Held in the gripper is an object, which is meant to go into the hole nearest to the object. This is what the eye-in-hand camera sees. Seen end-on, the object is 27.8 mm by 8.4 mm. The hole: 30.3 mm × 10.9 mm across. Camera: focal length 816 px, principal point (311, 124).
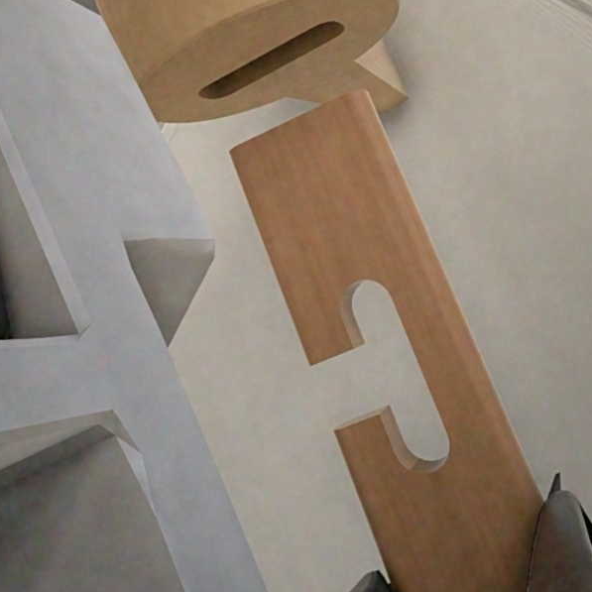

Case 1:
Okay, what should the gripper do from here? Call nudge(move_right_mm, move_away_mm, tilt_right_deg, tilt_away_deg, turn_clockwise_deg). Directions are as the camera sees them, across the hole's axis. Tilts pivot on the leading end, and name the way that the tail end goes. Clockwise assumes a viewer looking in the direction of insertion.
nudge(-0.3, -0.4, 1, 1, -6)
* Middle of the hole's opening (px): (270, 62)
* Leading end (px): (298, 123)
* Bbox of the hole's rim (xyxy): [198, 21, 343, 99]
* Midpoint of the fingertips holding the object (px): (480, 564)
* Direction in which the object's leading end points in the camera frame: [-0.37, -0.90, 0.25]
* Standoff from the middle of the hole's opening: 12.7 mm
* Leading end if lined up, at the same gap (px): (296, 123)
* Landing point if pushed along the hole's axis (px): (272, 62)
